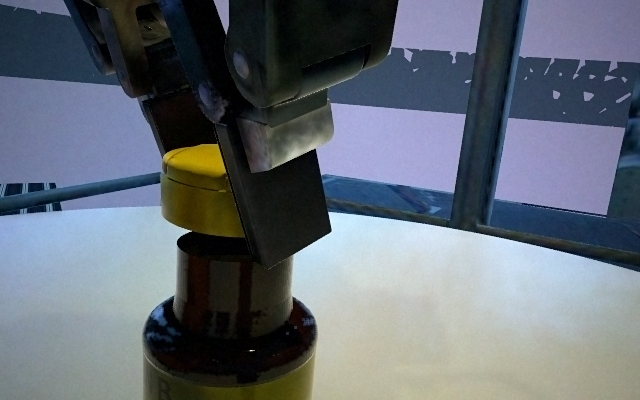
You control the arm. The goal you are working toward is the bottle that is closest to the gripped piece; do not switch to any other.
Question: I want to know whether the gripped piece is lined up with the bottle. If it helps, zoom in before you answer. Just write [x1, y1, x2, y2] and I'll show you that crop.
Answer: [120, 80, 380, 340]
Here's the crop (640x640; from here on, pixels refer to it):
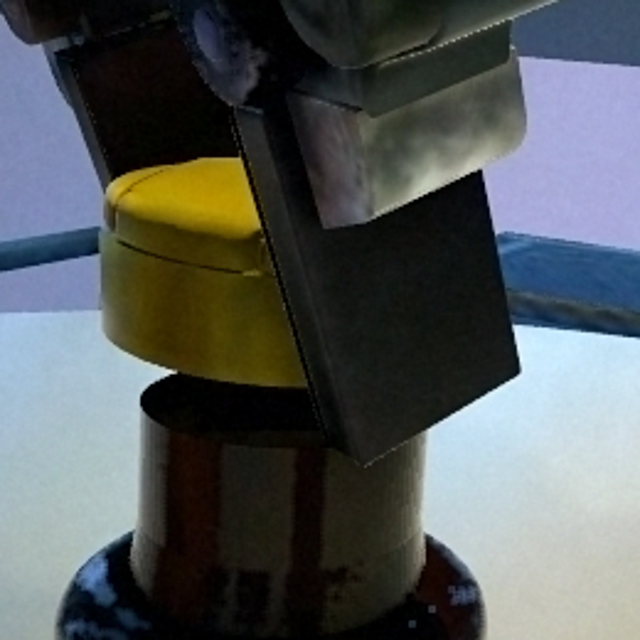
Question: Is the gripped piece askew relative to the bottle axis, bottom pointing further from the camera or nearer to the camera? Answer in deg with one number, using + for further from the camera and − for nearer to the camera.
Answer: 3
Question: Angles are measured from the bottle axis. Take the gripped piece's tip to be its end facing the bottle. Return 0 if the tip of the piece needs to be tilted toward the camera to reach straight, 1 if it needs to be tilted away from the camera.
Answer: 0
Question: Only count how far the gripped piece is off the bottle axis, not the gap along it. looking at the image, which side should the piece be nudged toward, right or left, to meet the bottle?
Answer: right
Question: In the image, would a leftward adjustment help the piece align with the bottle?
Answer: No
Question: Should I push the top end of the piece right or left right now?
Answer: Left
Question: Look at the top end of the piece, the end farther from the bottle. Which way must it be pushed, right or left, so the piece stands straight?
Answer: Left
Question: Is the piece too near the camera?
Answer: No
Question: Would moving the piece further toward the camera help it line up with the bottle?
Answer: Yes
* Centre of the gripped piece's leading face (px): (281, 327)
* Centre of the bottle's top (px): (288, 399)
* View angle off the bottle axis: 72°
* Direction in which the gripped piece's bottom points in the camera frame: [-0.12, 0.96, 0.26]
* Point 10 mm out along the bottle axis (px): (292, 313)
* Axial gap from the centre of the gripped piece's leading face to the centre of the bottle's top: 7.2 mm
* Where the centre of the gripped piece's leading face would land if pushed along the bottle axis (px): (278, 387)
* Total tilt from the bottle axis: 3°
